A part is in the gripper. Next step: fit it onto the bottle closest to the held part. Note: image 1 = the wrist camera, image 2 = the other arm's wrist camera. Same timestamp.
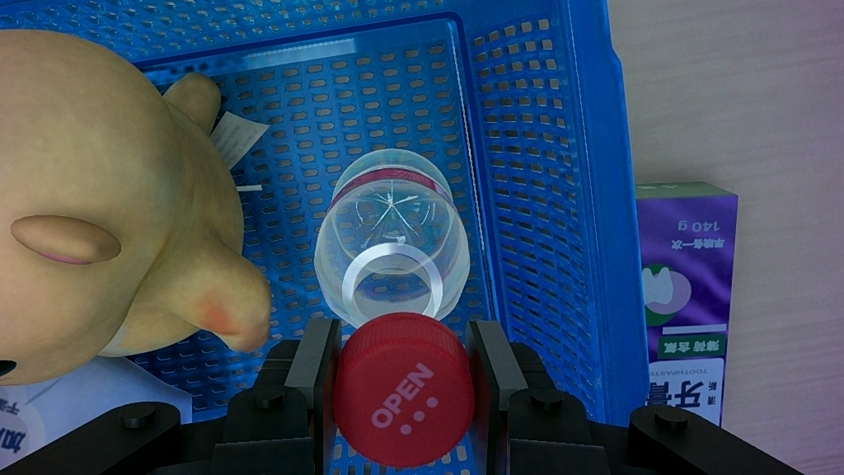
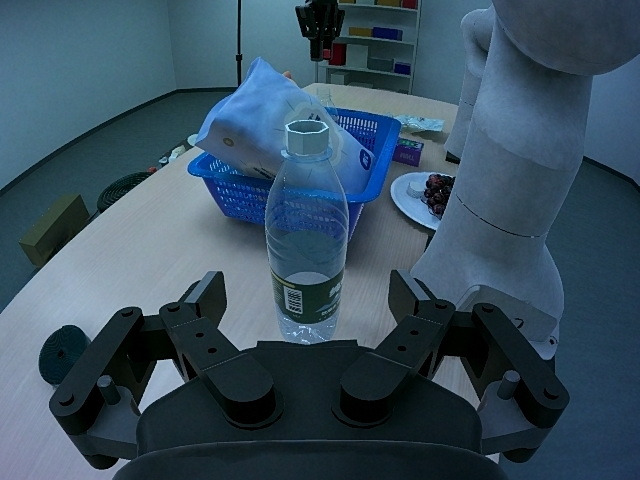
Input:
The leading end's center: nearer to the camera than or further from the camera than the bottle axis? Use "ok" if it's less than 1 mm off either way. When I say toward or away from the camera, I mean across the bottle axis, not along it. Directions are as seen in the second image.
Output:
Further
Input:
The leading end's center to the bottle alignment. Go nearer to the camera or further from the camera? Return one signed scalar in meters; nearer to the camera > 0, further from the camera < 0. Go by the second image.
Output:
+0.0046
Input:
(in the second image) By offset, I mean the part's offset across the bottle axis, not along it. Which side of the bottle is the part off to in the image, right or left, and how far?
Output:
Left, 3.7 mm
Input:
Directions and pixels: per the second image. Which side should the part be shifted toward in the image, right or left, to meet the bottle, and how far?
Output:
Right, 3.7 mm
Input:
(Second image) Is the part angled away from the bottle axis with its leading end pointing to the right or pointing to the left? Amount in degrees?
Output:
Right, 0.4 deg
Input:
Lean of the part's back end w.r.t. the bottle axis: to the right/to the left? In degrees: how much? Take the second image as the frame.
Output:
Left, 0.4 deg
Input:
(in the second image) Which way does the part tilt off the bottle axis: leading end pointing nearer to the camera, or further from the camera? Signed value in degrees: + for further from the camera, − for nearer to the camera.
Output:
+0.2
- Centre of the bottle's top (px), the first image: (392, 292)
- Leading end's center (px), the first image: (403, 374)
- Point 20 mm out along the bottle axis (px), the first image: (392, 313)
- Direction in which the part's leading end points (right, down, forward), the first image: [-0.03, -0.24, 0.97]
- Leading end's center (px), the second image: (322, 57)
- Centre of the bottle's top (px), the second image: (323, 95)
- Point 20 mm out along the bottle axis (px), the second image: (323, 85)
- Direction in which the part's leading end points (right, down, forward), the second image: [-0.01, 0.75, 0.66]
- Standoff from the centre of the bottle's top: 0.0730 m
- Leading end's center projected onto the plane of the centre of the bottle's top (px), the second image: (321, 95)
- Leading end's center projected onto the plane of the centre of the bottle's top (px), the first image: (400, 275)
